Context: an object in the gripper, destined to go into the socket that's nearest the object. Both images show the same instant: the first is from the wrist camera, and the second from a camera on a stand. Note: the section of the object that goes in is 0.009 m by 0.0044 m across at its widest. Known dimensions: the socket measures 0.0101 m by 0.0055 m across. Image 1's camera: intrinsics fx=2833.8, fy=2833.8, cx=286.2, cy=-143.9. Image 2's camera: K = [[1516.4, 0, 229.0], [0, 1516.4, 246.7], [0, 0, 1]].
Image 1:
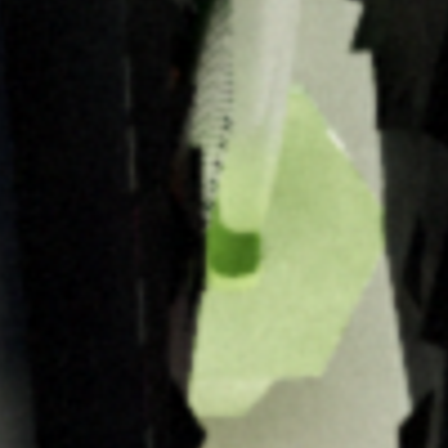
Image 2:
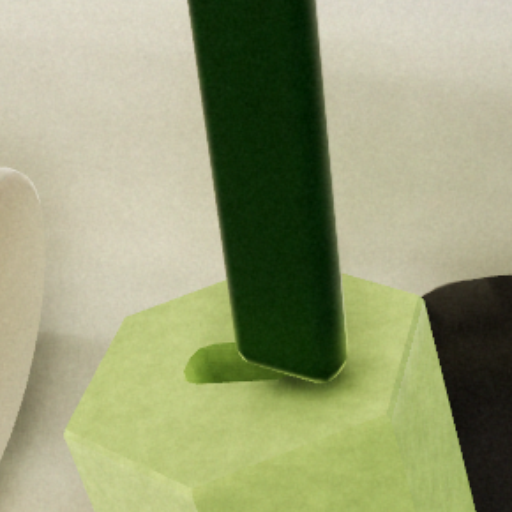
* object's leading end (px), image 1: (249, 187)
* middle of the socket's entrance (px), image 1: (231, 239)
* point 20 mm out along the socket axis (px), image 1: (229, 258)
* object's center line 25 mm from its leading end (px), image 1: (250, 160)
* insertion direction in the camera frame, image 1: [-0.01, 0.05, 1.00]
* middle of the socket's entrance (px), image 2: (243, 361)
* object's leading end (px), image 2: (293, 363)
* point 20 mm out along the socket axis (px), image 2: (175, 148)
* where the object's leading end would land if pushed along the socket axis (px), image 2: (296, 372)
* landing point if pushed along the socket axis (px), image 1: (249, 186)
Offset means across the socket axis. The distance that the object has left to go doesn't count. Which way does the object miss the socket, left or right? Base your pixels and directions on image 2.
right
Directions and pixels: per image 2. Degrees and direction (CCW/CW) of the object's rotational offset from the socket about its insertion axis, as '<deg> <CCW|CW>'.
17 CW
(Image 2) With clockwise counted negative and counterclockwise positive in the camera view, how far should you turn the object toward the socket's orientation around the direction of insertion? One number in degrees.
+17°
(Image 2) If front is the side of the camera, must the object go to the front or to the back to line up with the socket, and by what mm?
To the back, 3.8 mm.
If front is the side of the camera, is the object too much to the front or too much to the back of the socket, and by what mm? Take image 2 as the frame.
Too much to the front, 3.8 mm.
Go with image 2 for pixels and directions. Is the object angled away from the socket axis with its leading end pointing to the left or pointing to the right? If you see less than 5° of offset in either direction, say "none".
left
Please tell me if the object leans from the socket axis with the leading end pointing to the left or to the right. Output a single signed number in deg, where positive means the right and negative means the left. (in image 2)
-8
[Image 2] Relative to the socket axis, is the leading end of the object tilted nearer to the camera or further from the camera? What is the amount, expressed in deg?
5° further
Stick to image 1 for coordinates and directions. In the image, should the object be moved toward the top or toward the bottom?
Bottom
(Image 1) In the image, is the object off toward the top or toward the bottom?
Top
